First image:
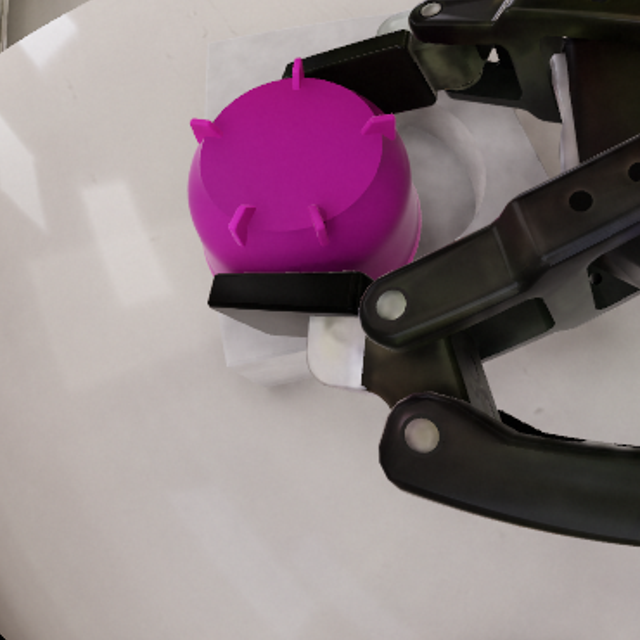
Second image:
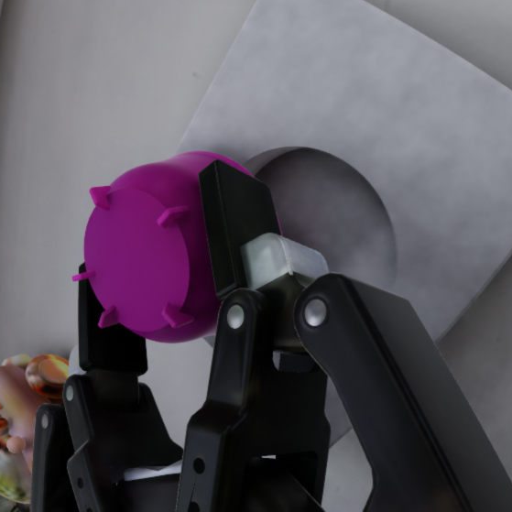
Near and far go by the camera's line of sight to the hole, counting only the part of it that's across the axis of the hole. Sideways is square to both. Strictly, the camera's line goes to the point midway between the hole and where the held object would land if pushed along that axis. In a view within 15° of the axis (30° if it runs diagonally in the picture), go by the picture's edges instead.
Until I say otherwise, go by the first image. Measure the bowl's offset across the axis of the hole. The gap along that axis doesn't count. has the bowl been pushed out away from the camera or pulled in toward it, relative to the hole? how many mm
pulled in toward the camera, 18.7 mm
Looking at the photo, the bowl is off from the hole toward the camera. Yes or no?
Yes
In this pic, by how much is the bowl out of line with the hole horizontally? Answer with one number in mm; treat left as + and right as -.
+22.2 mm
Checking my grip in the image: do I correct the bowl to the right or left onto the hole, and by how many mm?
Right, 22.2 mm
